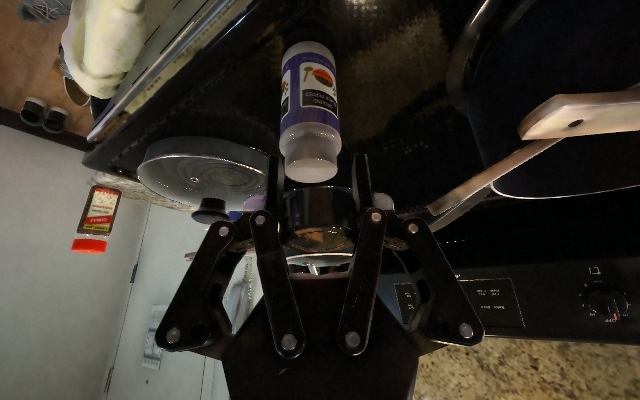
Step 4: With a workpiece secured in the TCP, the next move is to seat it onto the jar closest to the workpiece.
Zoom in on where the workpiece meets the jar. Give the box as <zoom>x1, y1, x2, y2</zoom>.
<zoom>230, 50, 450, 270</zoom>
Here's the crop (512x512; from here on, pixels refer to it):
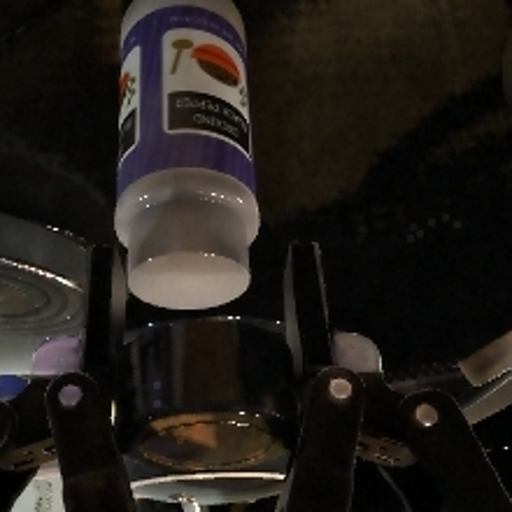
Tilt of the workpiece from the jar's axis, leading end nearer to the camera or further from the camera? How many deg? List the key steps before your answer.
If it were straight, the workpiece would be seen about 71° from end-on
It's seen about 63° from end-on
Its rear end leans 71 - 63 = 8° nearer to the camera, so its leading end points further from the camera
=> further, 8 degrees
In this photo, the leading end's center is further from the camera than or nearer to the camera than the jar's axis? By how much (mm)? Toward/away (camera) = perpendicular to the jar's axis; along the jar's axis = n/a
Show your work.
Leading end at [204, 365], jar at [188, 284]
Gap along the axis ≈ 35.4 mm
Pushed straight on, it lands at [200, 245]
Its miss has a component of 38.6 px nearer to the camera
Scale that way ≈ 1.67 px/mm
Offset = 38.6 / 1.67 = 23.1 mm
=> nearer, 23.1 mm
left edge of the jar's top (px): [126, 285]
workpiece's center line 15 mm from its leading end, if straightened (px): [206, 422]
